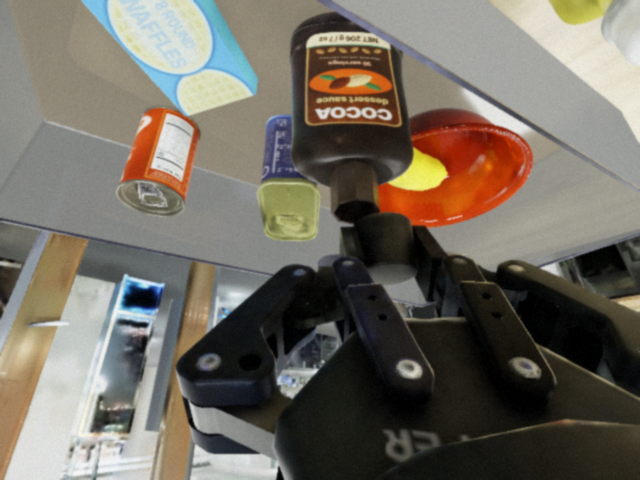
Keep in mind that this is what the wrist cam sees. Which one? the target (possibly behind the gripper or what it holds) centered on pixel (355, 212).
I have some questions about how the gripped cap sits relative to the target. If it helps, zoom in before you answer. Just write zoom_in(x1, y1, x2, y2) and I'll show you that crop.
zoom_in(310, 140, 490, 320)
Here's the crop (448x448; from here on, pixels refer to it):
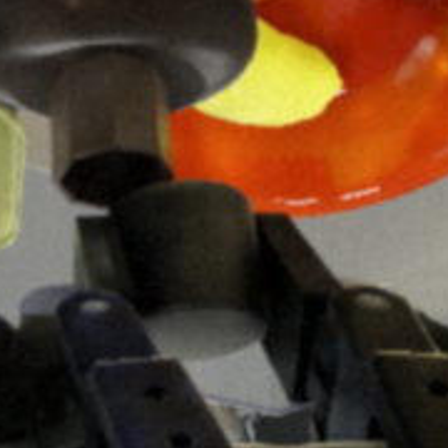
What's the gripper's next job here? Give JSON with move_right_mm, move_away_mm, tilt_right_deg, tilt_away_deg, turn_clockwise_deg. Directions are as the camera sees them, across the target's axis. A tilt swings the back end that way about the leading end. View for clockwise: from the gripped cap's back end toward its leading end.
{"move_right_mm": -12.3, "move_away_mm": -4.1, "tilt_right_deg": -1, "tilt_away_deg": 0, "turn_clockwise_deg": 0}
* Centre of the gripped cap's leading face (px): (176, 217)
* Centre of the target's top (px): (113, 180)
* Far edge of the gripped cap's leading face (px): (177, 251)
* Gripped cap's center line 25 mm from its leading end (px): (189, 331)
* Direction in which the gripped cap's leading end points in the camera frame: [-0.01, -0.89, 0.46]
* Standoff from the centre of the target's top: 0.0078 m
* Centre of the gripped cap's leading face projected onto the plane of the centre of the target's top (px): (173, 185)
